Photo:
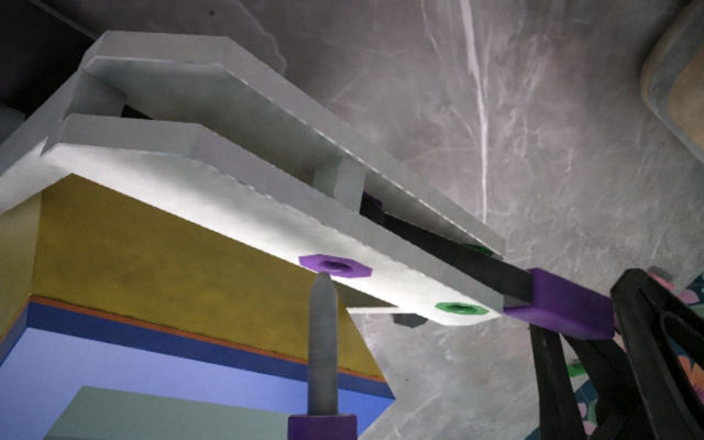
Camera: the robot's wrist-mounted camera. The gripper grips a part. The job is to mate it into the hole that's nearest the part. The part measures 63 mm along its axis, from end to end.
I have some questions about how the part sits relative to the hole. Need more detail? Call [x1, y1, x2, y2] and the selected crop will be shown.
[210, 170, 430, 390]
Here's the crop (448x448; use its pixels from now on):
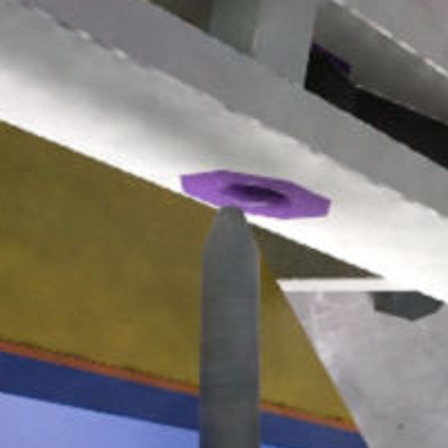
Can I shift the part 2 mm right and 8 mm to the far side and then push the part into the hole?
No. Tilt the part's tail end 10.1° left, pivoting on its leading end. Then make that move, and slide it straight in.
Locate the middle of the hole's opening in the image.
[255, 196]
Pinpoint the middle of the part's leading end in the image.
[230, 207]
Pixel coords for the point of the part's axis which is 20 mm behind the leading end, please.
[229, 407]
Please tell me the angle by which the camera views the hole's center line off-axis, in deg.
75.0°
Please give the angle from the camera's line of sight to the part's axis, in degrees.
77.2°
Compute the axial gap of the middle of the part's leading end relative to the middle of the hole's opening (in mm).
4 mm
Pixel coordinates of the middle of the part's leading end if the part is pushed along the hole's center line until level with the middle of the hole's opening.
[236, 173]
